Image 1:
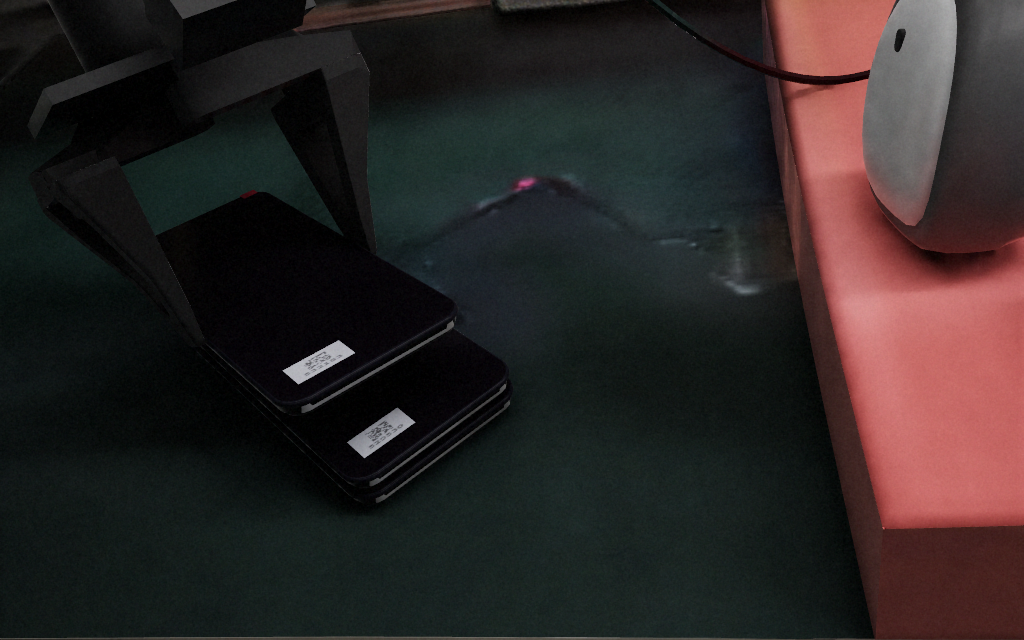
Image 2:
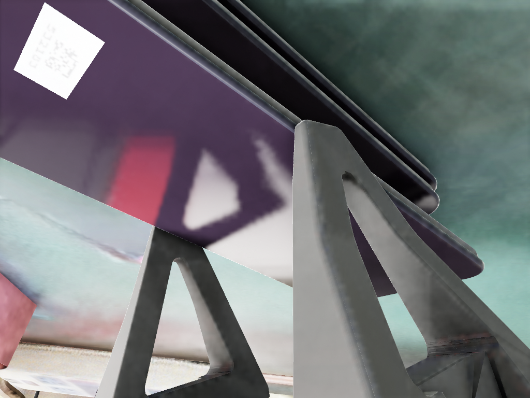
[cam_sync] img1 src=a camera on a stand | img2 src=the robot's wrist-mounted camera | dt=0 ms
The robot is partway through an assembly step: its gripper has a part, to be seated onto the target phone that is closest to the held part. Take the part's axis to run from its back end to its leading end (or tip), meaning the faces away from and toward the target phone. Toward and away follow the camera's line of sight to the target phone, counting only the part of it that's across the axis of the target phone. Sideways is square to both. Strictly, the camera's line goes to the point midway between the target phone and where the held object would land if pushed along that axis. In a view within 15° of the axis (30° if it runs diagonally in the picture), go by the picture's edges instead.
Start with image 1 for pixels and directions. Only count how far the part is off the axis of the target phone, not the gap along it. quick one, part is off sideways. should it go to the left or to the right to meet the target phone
to the right
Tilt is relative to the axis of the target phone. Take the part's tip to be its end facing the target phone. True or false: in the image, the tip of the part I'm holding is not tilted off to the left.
False
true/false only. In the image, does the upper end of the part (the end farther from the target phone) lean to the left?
false
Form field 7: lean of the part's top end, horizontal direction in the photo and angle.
Right, 3.2°
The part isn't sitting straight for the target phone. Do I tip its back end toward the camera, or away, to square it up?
Toward
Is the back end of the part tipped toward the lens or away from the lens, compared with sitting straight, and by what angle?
Away from the lens, 4.7°
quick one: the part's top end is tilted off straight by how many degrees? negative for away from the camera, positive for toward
-4.7°
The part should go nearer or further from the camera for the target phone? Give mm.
Nearer, 7.4 mm.
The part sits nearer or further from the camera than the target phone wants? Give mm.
Further, 7.4 mm.
